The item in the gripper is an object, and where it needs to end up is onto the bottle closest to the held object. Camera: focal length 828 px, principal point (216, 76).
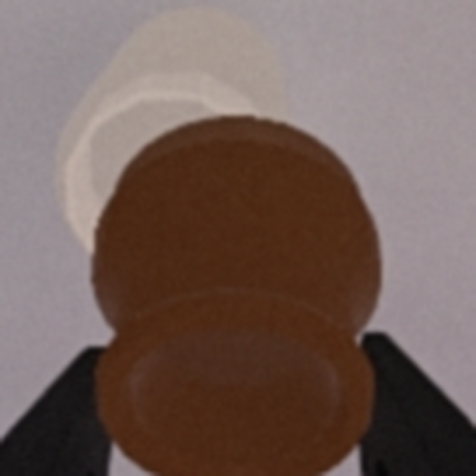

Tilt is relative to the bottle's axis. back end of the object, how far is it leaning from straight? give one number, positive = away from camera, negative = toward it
+15.4°

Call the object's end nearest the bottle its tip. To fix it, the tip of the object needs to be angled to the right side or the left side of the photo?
It needs to be angled to the right side.

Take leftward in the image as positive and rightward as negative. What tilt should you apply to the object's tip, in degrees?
-2.7°

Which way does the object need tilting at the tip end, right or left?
Right

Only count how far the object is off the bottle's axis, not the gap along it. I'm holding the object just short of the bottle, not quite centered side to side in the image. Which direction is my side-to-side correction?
Leftward.

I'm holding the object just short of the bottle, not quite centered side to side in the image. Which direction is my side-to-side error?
Rightward.

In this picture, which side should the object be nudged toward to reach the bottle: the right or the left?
It should be nudged toward the left.
